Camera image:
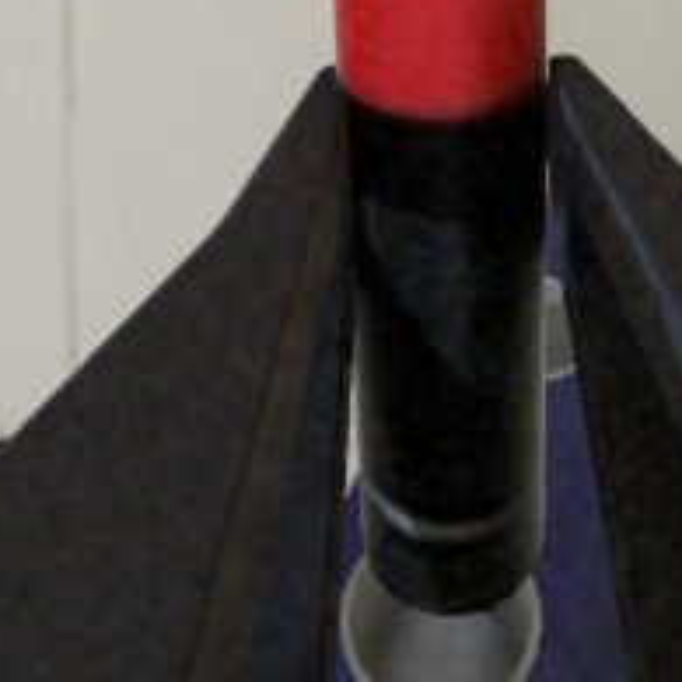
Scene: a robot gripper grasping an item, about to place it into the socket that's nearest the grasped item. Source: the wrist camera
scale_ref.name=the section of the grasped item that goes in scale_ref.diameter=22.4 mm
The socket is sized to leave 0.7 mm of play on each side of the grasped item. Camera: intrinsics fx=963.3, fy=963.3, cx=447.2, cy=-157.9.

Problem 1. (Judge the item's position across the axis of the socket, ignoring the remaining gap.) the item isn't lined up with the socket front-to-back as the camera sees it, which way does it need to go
back, away from the camera
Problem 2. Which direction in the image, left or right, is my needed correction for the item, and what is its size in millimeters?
Left, 1.6 mm
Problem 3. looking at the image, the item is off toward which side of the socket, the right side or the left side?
the right side
